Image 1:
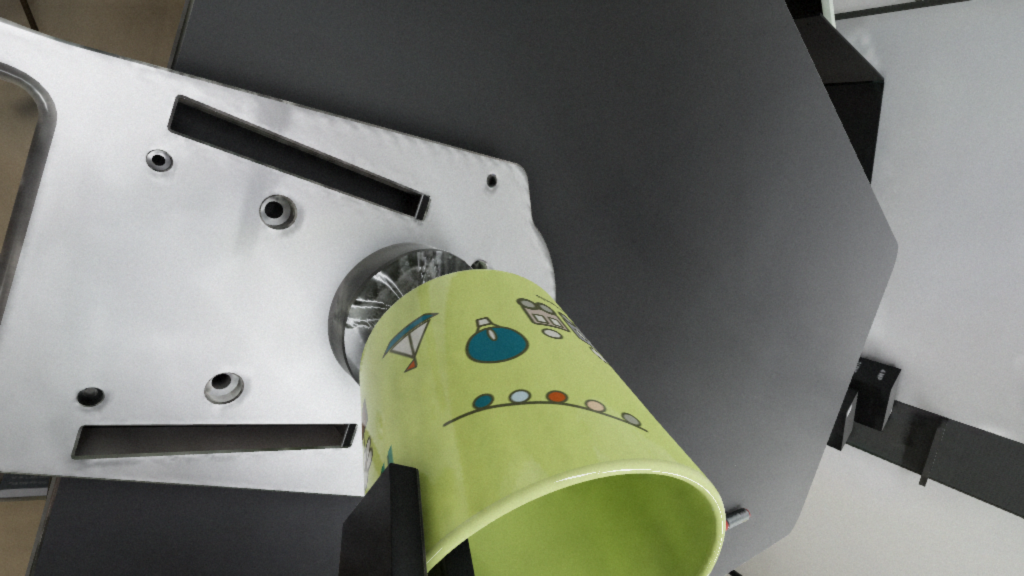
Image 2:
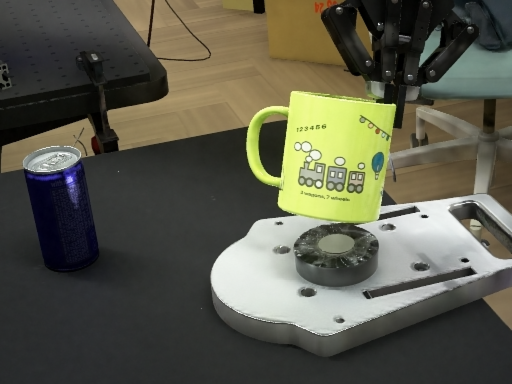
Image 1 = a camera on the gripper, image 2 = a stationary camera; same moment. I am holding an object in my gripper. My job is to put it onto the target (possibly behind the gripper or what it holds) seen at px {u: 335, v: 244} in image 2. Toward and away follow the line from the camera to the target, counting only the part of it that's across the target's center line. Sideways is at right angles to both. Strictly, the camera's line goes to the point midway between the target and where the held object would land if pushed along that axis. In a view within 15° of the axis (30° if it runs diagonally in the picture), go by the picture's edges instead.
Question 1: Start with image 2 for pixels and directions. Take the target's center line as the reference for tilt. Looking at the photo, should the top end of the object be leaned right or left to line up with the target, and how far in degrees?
Left, 10.2°

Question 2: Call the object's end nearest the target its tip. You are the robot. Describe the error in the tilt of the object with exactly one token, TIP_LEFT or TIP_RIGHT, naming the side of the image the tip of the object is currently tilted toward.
TIP_LEFT

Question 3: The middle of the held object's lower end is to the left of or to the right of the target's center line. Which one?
left

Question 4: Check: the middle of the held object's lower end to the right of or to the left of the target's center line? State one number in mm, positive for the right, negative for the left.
-5.6

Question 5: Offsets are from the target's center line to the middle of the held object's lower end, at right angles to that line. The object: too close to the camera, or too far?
Too far

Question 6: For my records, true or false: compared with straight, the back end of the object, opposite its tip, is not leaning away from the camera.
False

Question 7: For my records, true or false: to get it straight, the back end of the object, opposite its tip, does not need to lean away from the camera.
True
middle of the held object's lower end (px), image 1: [469, 362]
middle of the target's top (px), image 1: [425, 328]
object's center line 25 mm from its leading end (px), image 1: [486, 403]
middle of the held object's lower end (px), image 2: [327, 212]
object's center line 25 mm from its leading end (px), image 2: [331, 183]
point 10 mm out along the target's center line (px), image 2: [335, 234]
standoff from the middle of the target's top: 29.6 mm
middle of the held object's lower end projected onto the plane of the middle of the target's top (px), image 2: [329, 243]
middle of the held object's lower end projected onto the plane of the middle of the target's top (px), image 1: [431, 338]

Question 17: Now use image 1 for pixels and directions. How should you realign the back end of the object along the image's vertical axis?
Tilt it up

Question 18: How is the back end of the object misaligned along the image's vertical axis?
Tilted down
